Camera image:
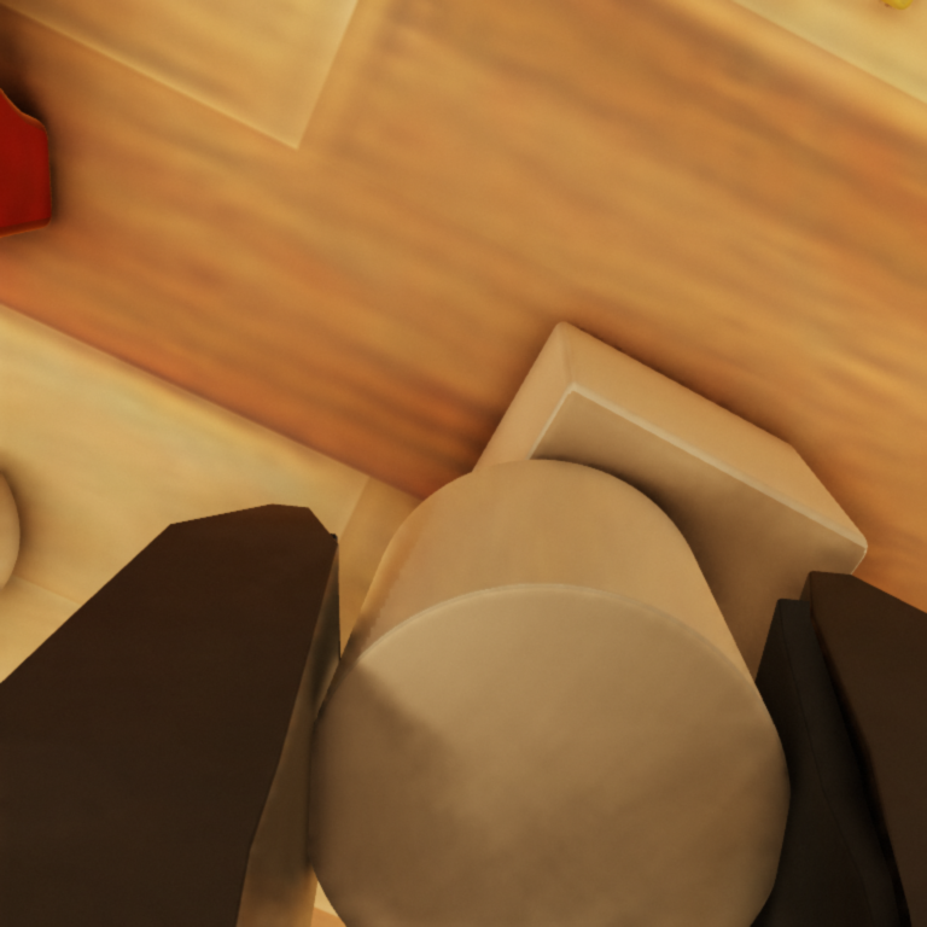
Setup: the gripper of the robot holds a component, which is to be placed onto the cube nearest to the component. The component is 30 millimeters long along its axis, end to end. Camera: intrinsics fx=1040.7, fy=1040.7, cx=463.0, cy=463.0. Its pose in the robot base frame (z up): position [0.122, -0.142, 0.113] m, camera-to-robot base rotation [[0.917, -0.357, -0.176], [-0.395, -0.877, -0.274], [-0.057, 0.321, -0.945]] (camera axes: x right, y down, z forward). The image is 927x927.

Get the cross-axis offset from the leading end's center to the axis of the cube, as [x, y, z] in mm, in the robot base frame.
[8.1, -2.7, 0.0]
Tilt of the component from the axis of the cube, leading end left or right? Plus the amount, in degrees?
Left, 1 degree
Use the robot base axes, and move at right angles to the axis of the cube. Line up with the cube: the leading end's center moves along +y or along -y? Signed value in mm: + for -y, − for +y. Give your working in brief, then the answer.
Move right ≈ 8.6 mm, along [0.97, -0.26, 0.00]
Move farther from the camera ≈ 0.5 mm, along [-0.26, -0.97, 0.00]
y: 8.6 × -0.26 + 0.5 × -0.97 = -2.7 mm
So: 2.7
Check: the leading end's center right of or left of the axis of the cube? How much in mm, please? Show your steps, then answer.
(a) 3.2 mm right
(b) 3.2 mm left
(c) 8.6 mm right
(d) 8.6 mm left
Leading end at (537, 620), cube at (634, 604)
Gap along the axis ≈ 2.3 mm
Pushed straight on, it lands at (536, 608)
Its miss has a component of 97.6 px left
Scale that way ≈ 11.39 px/mm
Offset = 97.6 / 11.39 = 8.6 mm
So: d
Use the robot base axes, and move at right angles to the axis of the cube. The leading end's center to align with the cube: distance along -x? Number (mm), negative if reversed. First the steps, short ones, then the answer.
Move right ≈ 8.6 mm, along [0.97, -0.26, 0.00]
Move farther from the camera ≈ 0.5 mm, along [-0.26, -0.97, 0.00]
x: 8.6 × 0.97 + 0.5 × -0.26 = 8.2 mm
So: -8.2
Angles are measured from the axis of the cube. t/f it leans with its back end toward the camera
true
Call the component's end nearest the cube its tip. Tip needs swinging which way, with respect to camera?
Toward the camera.
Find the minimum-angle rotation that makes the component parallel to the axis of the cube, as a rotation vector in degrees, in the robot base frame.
[5, -2, 0]
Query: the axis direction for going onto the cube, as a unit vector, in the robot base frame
[0.00, 0.00, -1.00]
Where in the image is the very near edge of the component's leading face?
(515, 459)
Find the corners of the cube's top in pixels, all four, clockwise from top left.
(569, 380), (877, 547), (691, 799), (406, 657)
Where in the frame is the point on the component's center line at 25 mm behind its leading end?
(540, 773)
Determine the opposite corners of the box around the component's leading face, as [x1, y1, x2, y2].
[370, 458, 705, 771]
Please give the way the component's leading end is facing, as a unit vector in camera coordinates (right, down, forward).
[0.06, -0.24, 0.97]
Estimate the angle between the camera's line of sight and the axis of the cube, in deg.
27 degrees
